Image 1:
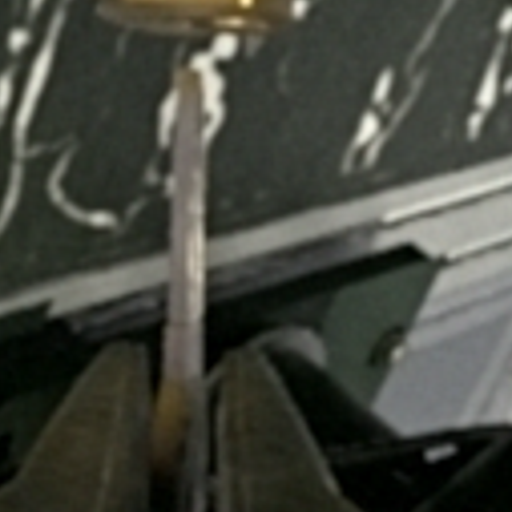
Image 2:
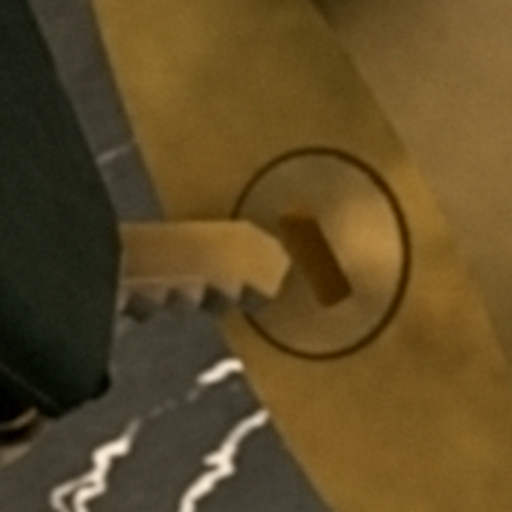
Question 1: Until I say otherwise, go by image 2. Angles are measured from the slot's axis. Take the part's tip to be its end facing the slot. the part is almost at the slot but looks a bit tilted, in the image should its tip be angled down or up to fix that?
its tip should be angled up.
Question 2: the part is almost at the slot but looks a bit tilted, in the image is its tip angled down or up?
its tip is angled down.
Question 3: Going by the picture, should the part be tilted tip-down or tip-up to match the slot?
tip-up
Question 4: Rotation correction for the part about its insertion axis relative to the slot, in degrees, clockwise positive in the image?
+8
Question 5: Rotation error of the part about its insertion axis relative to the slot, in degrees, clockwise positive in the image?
-8
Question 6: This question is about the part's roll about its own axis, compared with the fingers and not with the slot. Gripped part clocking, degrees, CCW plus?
+10°
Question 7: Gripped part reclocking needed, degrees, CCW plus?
-10°
